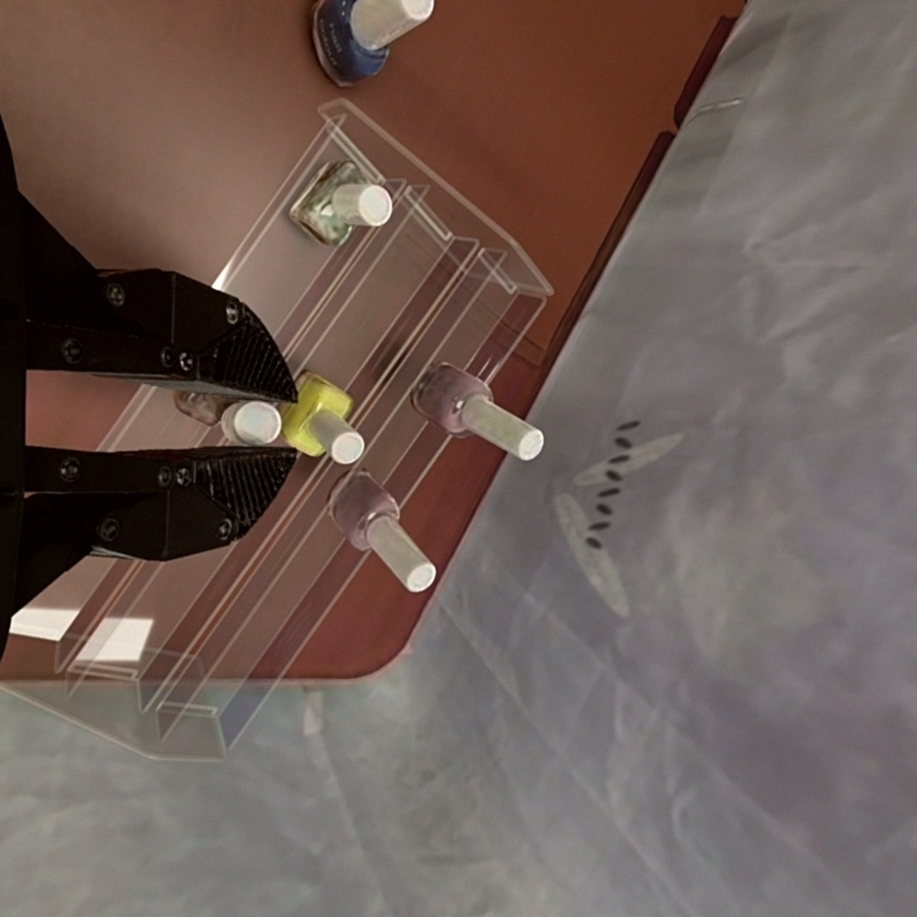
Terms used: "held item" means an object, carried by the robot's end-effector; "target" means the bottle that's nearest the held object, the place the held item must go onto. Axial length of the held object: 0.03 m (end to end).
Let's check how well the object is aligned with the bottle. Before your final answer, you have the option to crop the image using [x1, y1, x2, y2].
[130, 330, 300, 500]
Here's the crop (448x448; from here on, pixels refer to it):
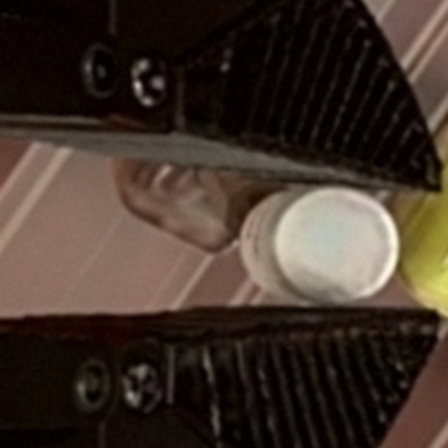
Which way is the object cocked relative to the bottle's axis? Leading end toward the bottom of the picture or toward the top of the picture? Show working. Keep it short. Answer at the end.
Leading end at x=299, y=245
30 mm back along its center line: x=336, y=245
If it were straight, that would be at x=350, y=323
The difference has a component of 73.4 px toward the top of the picture
At about 7.12 px/mm, that's 73.4 / 7.12 = 10.3 mm
Its tail end leans asin(10.3 / 30) = 20° that way, so its leading end points toward the bottom of the picture
Final answer: down
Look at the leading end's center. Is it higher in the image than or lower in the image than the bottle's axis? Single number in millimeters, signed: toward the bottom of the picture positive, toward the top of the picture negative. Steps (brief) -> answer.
Leading end at x=299, y=245, bottle at x=264, y=216
Gap along the axis ≈ 23.6 mm
Pushed straight on, it lands at x=267, y=196
Its miss has a component of 19.5 px toward the top of the picture
Scale that way ≈ 5.93 px/mm
Offset = 19.5 / 5.93 = 3.3 mm
Final answer: -3.3
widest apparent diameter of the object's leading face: 118 px
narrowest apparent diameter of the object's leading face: 109 px
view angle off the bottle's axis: 21°
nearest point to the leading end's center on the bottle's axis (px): x=296, y=267
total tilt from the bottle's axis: 20°
